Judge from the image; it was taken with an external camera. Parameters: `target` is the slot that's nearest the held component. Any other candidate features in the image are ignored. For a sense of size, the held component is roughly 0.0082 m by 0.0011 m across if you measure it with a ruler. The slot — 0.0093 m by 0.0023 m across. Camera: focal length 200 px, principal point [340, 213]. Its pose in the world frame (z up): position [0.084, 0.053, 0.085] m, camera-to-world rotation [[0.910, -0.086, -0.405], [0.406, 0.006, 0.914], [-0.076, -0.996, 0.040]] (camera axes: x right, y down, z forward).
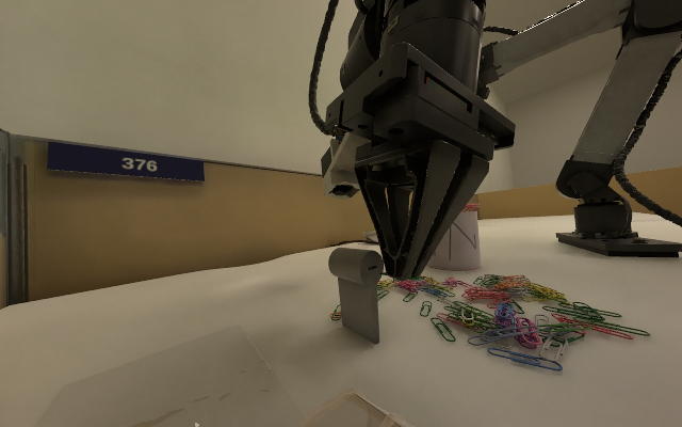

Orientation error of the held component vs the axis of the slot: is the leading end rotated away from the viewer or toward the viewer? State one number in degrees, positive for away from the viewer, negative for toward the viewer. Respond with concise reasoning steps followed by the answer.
If it were straight, the held component would be seen about 50° from end-on
It's seen about 42° from end-on
Its rear end leans 50 - 42 = 8° toward the viewer, so its leading end points away from the viewer
=> 8
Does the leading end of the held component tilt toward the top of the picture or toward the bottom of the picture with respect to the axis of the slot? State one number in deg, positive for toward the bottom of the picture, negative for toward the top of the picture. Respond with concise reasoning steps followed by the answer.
Leading end at [381, 273]
30 mm back along its center line: [417, 278]
If it were straight, that would be at [421, 281]
The difference has a component of 1.9 px toward the top of the picture
At about 1.81 px/mm, that's 1.9 / 1.81 = 1.0 mm
Its rear end leans asin(1.0 / 30) = 2° that way, so its leading end points toward the bottom of the picture
=> 2
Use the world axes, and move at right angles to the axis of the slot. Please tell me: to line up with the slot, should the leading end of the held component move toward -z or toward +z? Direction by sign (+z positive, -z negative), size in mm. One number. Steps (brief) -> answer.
Move toward the bottom of the picture ≈ -2.3 mm, along [-0.15, -0.29, -0.95]
Move away from the viewer ≈ -6.5 mm, along [0.44, 0.84, -0.33]
z: -2.3 × -0.95 + -6.5 × -0.33 = 4.3 mm
=> 4.3
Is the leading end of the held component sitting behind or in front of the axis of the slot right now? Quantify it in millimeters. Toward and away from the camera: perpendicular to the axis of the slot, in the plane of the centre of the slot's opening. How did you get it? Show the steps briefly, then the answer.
Leading end at [381, 273], slot at [372, 267]
Gap along the axis ≈ 3.1 mm
Pushed straight in, it lands at [378, 272]
Its miss has a component of 6.3 px away from the viewer
Scale that way ≈ 0.97 px/mm
Offset = 6.3 / 0.97 = 6.5 mm
=> Behind, 6.5 mm
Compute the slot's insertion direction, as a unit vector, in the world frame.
[-0.88, 0.47, 0.00]
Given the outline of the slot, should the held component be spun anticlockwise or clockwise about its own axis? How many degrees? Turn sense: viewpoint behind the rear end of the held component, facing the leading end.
Unclear from this view: somewhere between 16° clockwise and 15° anticlockwise. A closer look or another angle would help.
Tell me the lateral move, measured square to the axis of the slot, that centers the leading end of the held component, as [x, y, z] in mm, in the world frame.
[-2.5, -4.7, 4.3]
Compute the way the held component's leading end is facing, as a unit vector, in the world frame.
[-0.82, 0.57, -0.08]
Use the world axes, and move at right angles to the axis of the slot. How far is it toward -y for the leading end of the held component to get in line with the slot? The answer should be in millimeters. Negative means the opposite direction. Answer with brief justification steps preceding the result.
Move toward the bottom of the picture ≈ -2.3 mm, along [-0.15, -0.29, -0.95]
Move away from the viewer ≈ -6.5 mm, along [0.44, 0.84, -0.33]
y: -2.3 × -0.29 + -6.5 × 0.84 = -4.8 mm
=> 4.8
